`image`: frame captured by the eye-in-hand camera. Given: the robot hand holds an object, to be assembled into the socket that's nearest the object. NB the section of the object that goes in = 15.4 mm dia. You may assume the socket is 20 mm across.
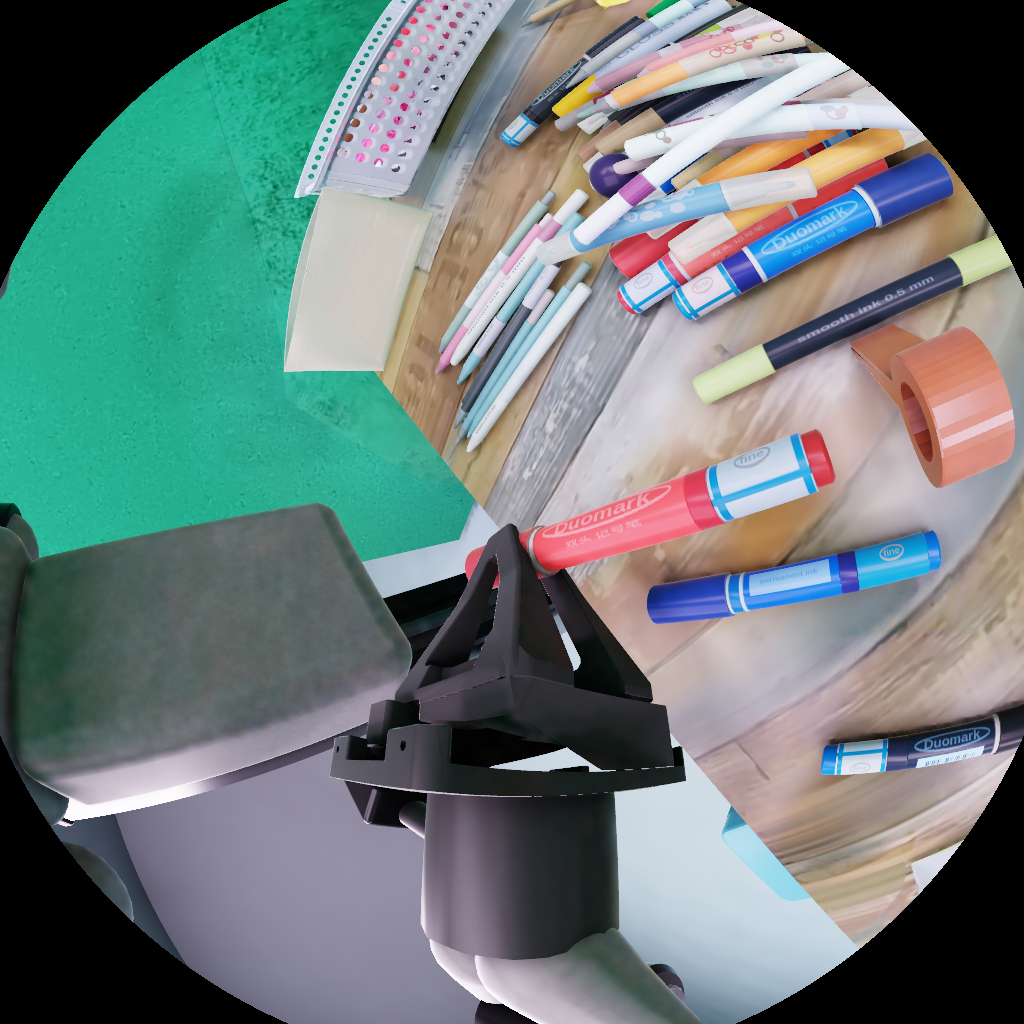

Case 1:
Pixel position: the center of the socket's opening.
(916, 421)

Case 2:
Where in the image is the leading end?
(828, 454)

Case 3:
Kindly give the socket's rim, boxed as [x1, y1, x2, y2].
[900, 381, 932, 461]

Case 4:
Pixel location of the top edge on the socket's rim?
(901, 382)

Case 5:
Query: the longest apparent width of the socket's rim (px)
84 px

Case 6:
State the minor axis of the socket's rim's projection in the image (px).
17 px

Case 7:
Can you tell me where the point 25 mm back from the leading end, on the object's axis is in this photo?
(743, 485)

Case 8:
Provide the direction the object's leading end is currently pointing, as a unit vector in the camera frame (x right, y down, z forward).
[0.62, -0.28, -0.73]

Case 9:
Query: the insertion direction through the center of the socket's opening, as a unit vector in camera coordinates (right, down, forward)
[0.62, -0.28, -0.73]

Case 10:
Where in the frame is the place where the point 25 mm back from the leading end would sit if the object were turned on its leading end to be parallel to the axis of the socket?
(743, 485)

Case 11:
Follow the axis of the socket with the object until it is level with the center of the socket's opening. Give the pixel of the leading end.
(919, 418)

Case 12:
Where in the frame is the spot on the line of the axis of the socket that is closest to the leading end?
(829, 456)

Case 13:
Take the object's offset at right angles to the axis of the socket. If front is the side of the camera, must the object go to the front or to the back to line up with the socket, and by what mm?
To the back, 3.7 mm.

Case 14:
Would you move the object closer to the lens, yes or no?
No

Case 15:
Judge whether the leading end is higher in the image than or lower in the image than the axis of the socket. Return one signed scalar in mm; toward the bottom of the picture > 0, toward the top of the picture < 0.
-0.5

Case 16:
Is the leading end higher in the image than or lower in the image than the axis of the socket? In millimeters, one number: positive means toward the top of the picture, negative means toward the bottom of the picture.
+0.5

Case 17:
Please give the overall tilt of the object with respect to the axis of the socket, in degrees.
0°
